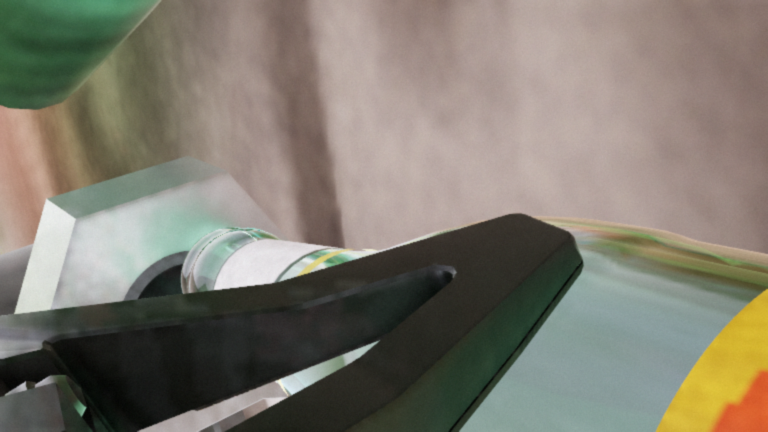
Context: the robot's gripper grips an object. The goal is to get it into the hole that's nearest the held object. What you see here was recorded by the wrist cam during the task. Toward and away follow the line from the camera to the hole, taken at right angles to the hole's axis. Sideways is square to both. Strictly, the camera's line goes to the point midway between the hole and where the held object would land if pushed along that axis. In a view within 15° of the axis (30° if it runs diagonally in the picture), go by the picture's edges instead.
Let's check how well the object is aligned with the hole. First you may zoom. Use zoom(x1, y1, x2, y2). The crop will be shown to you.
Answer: zoom(50, 72, 410, 432)
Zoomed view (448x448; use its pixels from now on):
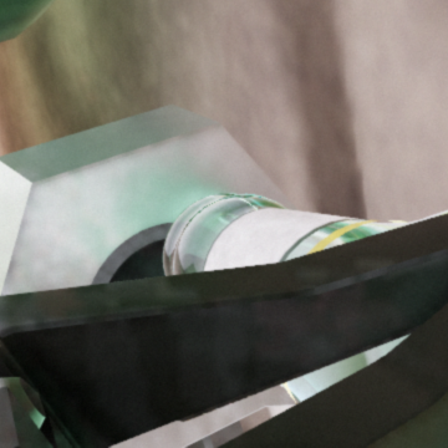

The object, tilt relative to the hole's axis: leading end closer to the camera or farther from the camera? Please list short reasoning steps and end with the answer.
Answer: If it were straight, the object would be seen about 32° from end-on
It's seen about 27° from end-on
Its rear end leans 32 - 27 = 5° closer to the camera, so its leading end points farther from the camera
Answer: farther

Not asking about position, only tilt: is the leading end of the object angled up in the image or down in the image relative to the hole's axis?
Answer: down

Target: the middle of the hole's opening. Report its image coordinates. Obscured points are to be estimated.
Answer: (168, 304)

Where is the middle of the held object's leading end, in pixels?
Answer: (217, 251)

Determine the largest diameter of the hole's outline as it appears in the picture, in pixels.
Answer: 142 px

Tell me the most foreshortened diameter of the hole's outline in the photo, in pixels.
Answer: 118 px

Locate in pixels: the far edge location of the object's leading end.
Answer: (260, 280)

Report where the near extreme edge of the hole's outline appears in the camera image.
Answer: (115, 271)

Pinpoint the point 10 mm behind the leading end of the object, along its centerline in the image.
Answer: (236, 260)

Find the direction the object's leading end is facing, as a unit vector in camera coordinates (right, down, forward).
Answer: [-0.57, -0.14, 0.81]

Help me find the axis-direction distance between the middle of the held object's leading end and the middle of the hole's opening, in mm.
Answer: 6.5 mm

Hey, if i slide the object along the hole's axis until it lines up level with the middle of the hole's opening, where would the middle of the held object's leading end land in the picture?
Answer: (204, 243)
